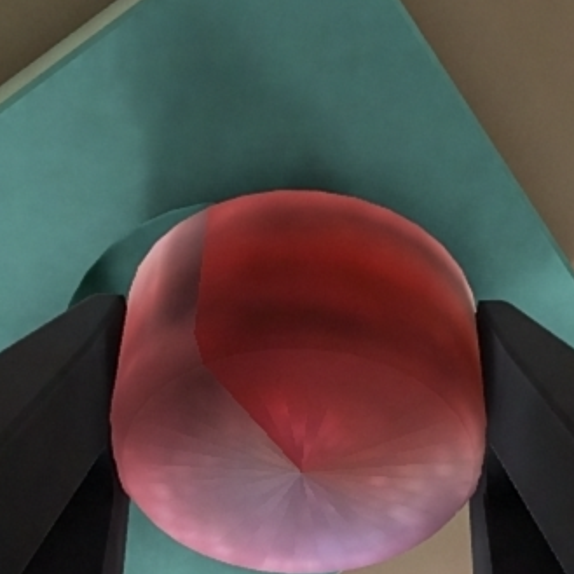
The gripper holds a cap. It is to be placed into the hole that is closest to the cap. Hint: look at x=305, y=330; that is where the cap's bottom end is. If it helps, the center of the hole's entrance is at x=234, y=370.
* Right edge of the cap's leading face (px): x=479, y=308
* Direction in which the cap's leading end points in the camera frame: [-0.07, -0.73, 0.68]
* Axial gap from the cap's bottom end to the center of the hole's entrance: 8.2 mm
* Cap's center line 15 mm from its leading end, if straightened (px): x=327, y=385
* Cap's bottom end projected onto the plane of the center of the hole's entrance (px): x=295, y=304

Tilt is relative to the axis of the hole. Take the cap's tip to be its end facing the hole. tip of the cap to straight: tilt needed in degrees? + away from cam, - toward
+24.1°

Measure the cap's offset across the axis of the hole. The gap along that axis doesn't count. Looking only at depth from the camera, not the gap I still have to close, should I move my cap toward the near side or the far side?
Toward the far side.

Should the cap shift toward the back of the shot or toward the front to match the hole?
Toward the back

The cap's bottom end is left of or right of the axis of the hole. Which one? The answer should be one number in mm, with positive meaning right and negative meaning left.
7.5

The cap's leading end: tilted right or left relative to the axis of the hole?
Right

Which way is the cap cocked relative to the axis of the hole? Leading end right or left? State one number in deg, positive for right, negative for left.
13.1
